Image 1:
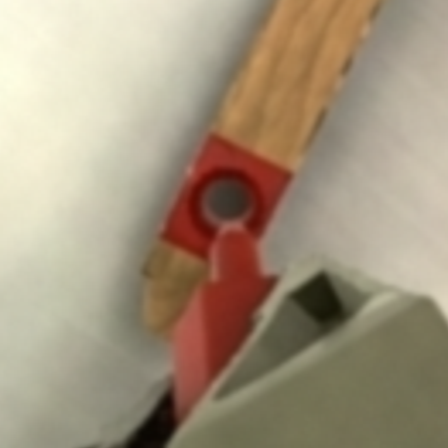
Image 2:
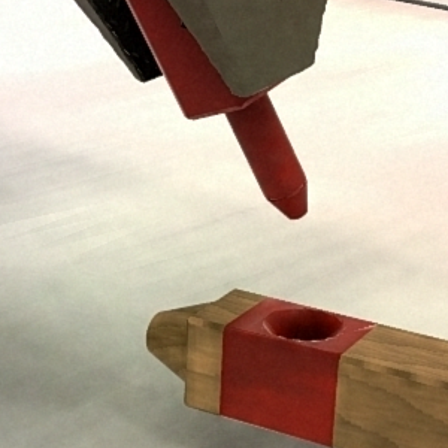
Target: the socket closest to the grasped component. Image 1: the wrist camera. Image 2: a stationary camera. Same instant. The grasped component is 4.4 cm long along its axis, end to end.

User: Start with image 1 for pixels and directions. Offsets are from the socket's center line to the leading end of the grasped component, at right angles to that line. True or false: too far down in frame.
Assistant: True

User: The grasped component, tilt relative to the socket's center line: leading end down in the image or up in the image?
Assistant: up

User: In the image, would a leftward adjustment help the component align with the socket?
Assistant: Yes

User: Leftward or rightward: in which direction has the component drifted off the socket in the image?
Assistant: Rightward
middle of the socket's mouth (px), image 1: (225, 205)
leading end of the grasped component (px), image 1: (232, 230)
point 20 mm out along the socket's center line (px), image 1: (218, 219)
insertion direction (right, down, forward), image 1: [-0.01, -0.13, 0.99]
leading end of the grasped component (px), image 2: (298, 215)
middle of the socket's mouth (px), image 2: (303, 324)
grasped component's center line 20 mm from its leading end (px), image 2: (245, 101)
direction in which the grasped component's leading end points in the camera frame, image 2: [0.40, 0.82, 0.42]
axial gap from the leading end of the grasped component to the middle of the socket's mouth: 19 mm
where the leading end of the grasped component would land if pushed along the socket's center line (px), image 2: (291, 328)
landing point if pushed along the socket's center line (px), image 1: (237, 216)
